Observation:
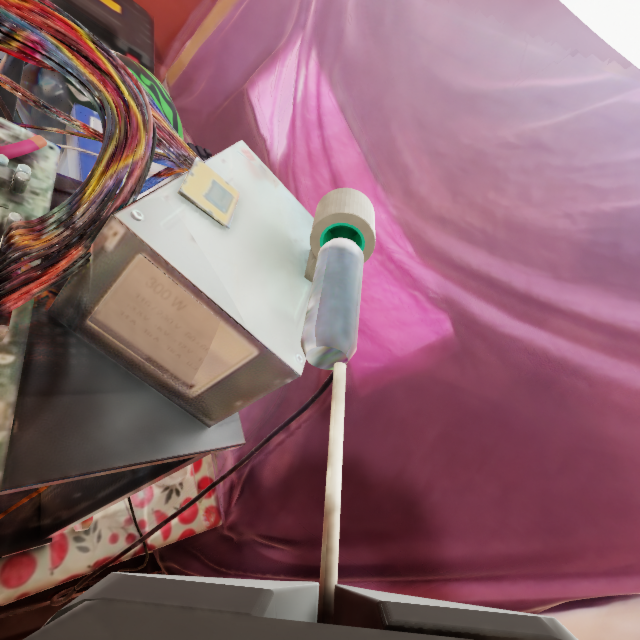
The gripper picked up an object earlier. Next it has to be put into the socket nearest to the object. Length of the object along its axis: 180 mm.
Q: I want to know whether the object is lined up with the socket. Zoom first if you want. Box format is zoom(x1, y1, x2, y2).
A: zoom(240, 100, 520, 380)
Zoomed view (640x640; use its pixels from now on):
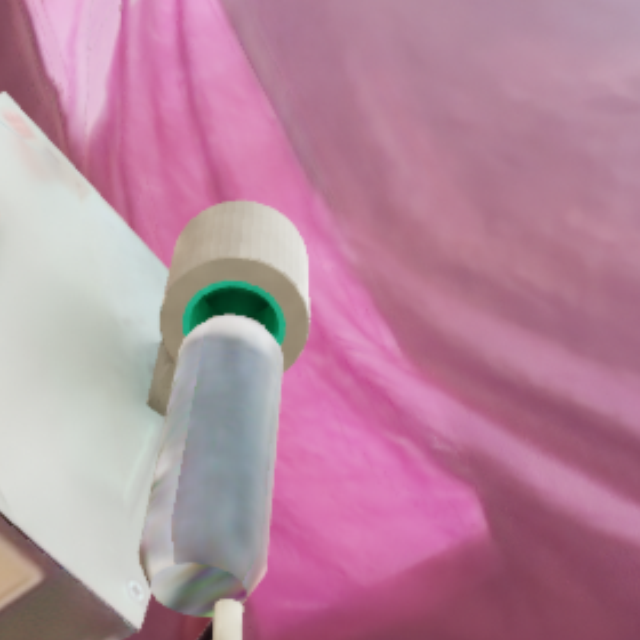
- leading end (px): (232, 345)
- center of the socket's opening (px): (233, 327)
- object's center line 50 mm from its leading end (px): (212, 530)
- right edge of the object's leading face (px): (276, 349)
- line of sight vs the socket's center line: 30°
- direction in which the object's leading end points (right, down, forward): [0.11, -0.77, 0.63]
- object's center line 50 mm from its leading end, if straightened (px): (218, 501)
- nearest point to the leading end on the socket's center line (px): (226, 404)
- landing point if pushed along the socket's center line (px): (239, 272)

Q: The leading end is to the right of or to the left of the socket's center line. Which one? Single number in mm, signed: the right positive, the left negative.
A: 0

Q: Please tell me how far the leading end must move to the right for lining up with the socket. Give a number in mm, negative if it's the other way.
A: 0

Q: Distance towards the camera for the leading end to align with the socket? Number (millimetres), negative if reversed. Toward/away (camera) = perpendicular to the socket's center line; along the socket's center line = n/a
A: -15

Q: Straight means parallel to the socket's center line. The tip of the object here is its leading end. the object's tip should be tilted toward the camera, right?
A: no

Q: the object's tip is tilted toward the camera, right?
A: yes
